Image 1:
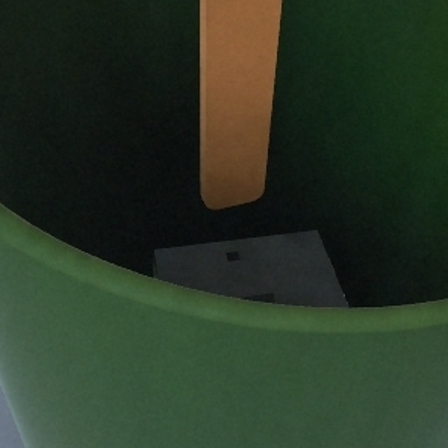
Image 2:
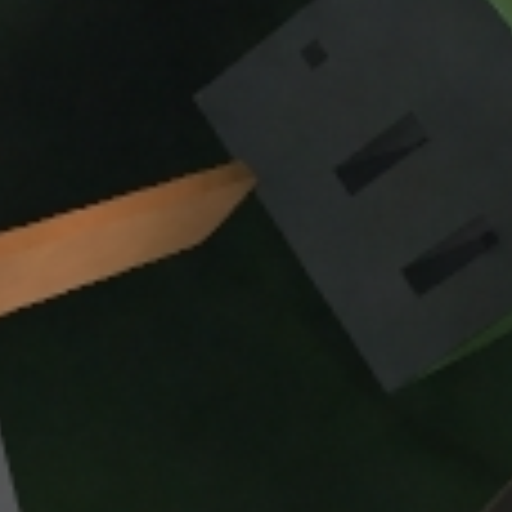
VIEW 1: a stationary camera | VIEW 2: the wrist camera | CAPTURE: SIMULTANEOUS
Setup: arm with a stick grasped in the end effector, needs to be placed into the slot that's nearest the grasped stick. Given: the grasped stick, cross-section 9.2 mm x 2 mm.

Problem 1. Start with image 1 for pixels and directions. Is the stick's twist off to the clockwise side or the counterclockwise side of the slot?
counterclockwise

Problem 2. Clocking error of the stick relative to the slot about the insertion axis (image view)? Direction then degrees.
CCW 10 deg

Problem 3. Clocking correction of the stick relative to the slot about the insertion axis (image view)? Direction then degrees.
CW 10 deg

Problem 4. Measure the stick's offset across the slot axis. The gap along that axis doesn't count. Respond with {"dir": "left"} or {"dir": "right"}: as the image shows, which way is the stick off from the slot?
{"dir": "left"}

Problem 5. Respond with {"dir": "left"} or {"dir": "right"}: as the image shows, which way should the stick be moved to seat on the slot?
{"dir": "right"}

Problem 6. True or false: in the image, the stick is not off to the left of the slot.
False
